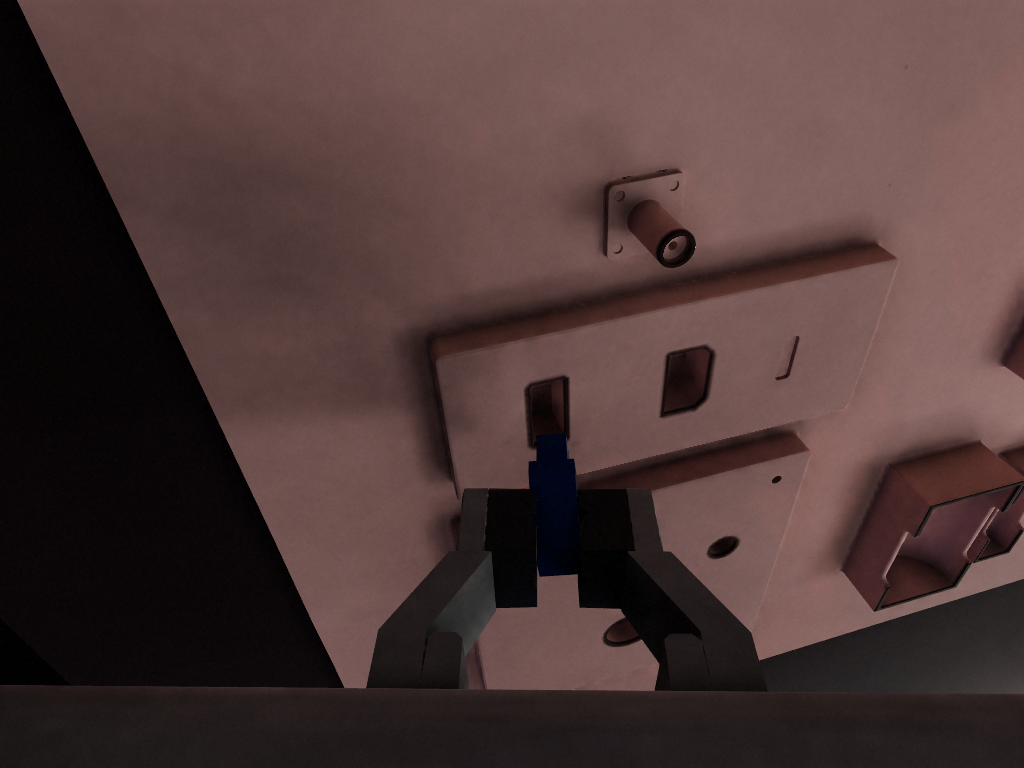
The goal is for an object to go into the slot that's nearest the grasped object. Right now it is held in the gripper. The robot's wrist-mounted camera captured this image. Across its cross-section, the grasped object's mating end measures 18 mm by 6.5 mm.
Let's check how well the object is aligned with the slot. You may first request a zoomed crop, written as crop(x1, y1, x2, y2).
crop(390, 260, 680, 550)
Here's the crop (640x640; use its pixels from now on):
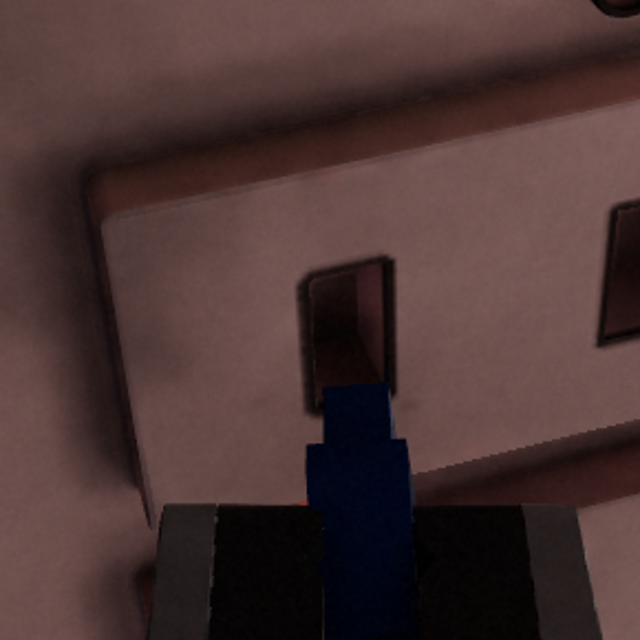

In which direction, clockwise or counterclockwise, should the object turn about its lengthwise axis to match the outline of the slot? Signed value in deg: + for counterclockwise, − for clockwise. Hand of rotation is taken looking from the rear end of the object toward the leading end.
-6

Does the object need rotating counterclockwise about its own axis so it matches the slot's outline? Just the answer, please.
No

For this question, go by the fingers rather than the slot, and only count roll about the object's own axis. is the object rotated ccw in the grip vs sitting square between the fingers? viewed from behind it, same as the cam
yes

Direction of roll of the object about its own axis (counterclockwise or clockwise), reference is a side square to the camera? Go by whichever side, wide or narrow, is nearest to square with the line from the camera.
Counterclockwise

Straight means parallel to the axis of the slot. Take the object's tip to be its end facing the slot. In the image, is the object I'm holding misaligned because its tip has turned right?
Yes

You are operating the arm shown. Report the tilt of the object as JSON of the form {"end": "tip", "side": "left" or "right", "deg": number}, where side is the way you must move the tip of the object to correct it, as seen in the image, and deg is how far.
{"end": "tip", "side": "left", "deg": 16}

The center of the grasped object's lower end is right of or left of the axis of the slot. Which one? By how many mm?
Left, 3.1 mm

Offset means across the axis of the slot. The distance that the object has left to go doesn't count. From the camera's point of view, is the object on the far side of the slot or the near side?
The near side

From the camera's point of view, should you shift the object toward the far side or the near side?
The far side

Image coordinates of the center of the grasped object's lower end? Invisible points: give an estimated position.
(366, 445)

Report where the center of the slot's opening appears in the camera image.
(350, 339)

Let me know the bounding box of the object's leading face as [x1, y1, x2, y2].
[322, 381, 407, 505]

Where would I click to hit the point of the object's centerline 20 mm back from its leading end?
(372, 610)

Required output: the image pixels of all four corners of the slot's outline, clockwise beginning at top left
(309, 280), (385, 262), (387, 393), (317, 411)

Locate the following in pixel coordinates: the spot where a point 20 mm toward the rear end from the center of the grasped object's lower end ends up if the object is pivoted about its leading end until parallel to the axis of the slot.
(434, 601)

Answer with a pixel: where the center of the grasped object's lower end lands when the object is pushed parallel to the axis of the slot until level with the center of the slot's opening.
(314, 326)

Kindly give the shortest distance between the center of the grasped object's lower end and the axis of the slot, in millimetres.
5.2 mm
